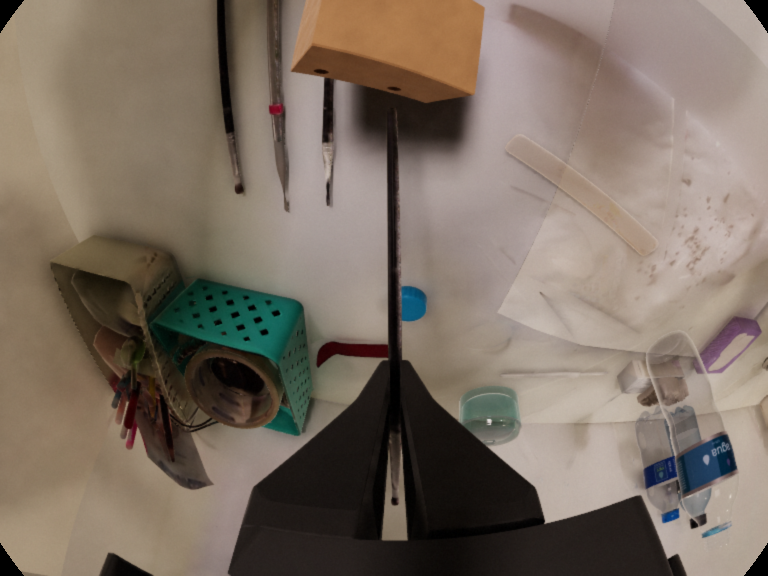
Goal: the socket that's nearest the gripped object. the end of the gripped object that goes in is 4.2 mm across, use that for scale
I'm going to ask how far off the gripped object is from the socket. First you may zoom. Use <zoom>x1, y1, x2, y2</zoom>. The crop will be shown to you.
<zoom>320, 50, 440, 170</zoom>
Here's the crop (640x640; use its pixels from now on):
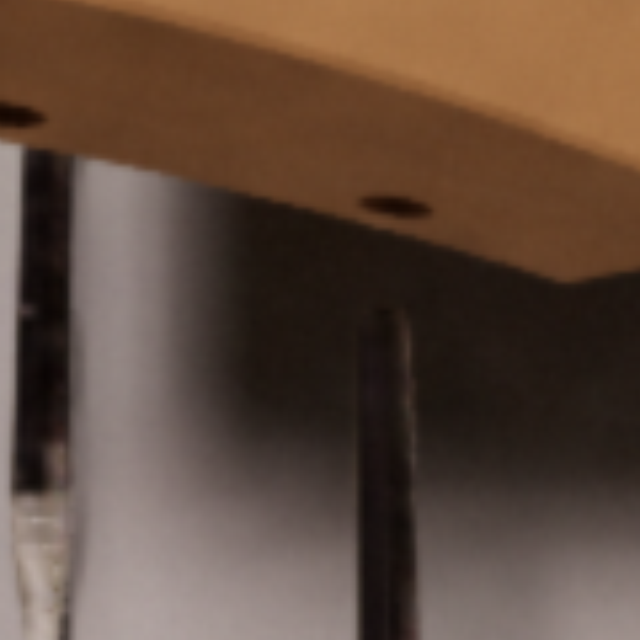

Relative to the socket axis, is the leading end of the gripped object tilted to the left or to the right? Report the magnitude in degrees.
9° left

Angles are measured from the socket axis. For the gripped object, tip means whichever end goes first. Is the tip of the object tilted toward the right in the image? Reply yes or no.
no

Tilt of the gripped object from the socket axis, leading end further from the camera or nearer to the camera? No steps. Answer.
further

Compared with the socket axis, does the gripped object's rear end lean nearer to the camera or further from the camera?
nearer

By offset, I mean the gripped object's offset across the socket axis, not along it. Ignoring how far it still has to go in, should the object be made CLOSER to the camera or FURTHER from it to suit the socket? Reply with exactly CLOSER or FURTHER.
CLOSER

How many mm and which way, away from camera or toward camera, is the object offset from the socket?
2.2 mm away from the camera.
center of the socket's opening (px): [394, 206]
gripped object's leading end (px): [382, 309]
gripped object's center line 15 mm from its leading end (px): [386, 500]
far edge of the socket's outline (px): [393, 216]
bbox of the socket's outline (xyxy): [357, 195, 431, 217]
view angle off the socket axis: 74°
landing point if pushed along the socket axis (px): [396, 215]
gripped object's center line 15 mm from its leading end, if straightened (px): [351, 509]
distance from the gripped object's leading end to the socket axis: 2.2 mm
